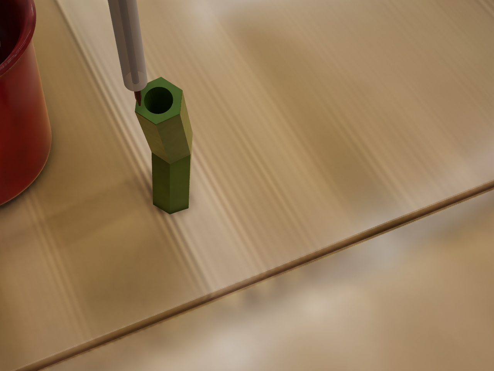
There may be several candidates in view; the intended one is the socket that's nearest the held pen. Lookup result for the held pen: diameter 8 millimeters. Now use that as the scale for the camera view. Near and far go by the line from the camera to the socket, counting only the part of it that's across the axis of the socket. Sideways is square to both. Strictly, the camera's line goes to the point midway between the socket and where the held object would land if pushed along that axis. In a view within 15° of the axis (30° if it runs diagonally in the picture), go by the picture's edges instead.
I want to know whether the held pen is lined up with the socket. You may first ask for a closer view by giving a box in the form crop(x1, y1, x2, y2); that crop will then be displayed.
crop(70, 40, 170, 140)
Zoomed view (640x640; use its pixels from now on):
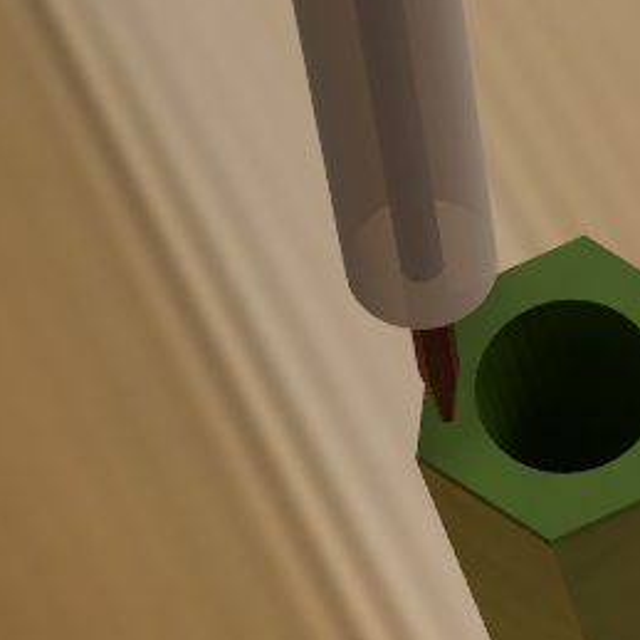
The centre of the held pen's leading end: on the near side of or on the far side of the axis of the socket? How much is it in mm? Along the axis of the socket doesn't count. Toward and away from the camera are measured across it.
near side, 0.6 mm
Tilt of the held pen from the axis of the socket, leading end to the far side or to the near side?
near side
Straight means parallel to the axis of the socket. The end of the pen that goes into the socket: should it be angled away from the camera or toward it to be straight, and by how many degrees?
Away from the camera, 6°
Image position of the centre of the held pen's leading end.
(447,416)
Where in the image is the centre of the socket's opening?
(567,386)
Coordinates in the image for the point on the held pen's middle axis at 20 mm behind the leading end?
(414,222)
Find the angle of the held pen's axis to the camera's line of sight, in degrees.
30°
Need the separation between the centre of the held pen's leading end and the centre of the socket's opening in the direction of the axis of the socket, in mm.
2.6 mm
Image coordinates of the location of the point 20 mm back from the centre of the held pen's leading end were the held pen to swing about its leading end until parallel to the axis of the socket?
(388,266)
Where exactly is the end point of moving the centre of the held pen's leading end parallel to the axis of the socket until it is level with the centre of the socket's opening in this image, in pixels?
(454,435)
